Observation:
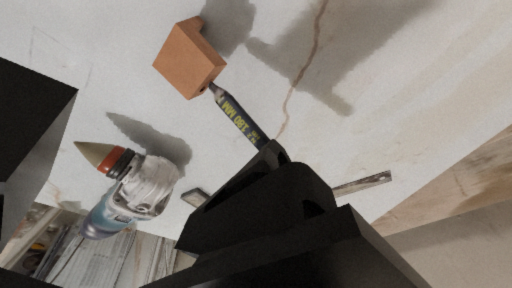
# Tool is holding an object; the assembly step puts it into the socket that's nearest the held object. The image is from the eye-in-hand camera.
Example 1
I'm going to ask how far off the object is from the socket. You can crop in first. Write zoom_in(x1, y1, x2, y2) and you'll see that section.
zoom_in(170, 40, 270, 140)
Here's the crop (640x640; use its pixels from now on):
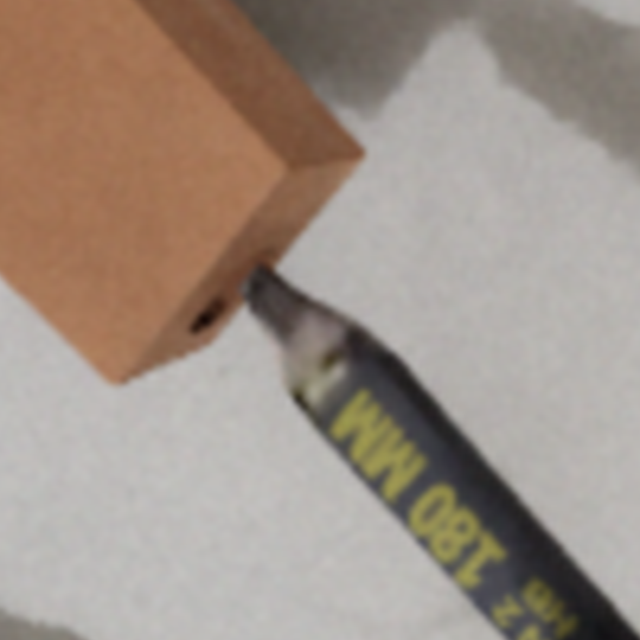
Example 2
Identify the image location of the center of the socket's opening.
(230, 292)
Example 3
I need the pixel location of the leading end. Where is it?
(250, 275)
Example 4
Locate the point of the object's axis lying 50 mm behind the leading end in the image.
(530, 591)
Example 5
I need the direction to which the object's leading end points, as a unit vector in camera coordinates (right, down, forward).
[-0.66, -0.74, -0.15]
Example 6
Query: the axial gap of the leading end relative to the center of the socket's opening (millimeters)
0.9 mm
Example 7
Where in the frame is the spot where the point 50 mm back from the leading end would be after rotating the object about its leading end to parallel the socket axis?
(539, 579)
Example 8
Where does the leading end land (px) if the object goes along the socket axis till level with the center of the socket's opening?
(244, 270)
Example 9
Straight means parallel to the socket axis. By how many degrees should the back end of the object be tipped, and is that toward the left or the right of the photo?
2.2°, toward the right.
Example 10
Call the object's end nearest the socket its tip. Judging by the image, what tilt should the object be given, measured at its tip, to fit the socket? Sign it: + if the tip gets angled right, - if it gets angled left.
-2.2°
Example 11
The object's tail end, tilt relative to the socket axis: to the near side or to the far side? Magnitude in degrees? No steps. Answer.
near side, 4.0°
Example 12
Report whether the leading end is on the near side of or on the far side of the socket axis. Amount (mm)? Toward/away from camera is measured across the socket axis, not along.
Unclear from this view: probably between 13.0 mm to the near side and 1.0 mm to the far side. A closer look or another angle would help.
